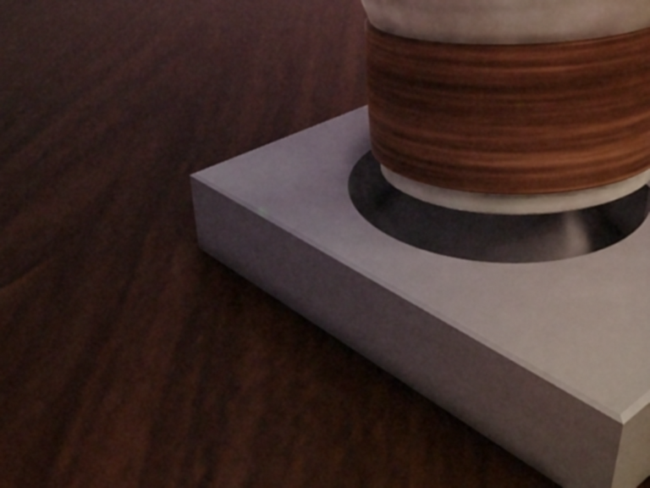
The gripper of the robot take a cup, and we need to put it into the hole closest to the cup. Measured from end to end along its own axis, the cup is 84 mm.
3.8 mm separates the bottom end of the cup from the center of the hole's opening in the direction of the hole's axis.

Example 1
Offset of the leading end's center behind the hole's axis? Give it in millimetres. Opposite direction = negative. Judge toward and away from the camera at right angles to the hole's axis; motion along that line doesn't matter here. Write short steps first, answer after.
Leading end at [513, 164], hole at [495, 182]
Gap along the axis ≈ 3.8 mm
Pushed straight in, it lands at [512, 178]
Its miss has a component of 5.5 px away from the viewer
Scale that way ≈ 1.9 px/mm
Offset = 5.5 / 1.9 = 2.9 mm
Answer: +2.9
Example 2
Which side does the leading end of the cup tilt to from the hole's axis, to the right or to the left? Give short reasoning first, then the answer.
Leading end at [513, 164]
30 mm back along its center line: [516, 40]
If it were straight, that would be at [524, 44]
The difference has a component of 7.9 px to the left
At about 4.5 px/mm, that's 7.9 / 4.5 = 1.8 mm
Its upper end leans asin(1.8 / 30) = 3° that way, so its leading end points to the right
Answer: Right
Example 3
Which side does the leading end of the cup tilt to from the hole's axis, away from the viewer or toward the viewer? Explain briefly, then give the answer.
If it were straight, the cup would be seen about 64° from end-on
It's seen about 70° from end-on
Its upper end leans 70 - 64 = 6° away from the viewer, so its leading end points toward the viewer
Answer: Toward
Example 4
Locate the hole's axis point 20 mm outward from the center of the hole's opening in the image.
[501, 105]
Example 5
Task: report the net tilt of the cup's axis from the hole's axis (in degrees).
7
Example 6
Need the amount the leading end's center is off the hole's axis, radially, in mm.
4.9
